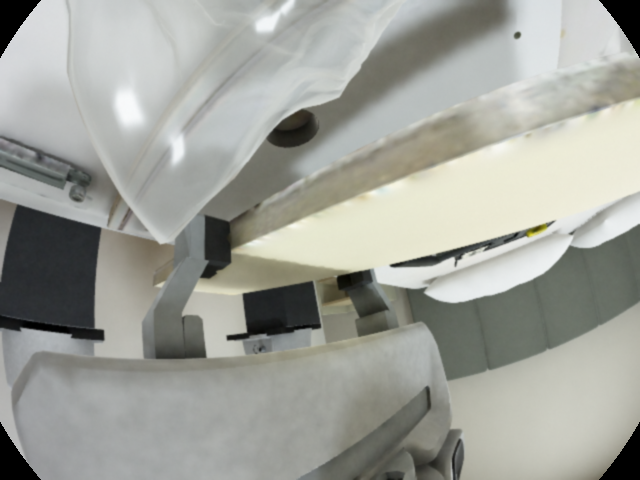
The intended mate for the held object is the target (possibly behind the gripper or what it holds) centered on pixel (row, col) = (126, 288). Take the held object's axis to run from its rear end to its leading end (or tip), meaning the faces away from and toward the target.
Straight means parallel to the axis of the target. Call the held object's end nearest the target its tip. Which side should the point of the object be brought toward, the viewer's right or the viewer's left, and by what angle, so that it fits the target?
The viewer's left, 7°

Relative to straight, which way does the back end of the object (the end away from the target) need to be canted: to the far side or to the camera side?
Camera side

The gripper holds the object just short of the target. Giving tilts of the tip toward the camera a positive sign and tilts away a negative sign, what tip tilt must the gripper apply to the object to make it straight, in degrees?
-2°

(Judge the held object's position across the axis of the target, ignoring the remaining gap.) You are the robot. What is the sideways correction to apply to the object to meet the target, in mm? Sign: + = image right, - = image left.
-14.1 mm
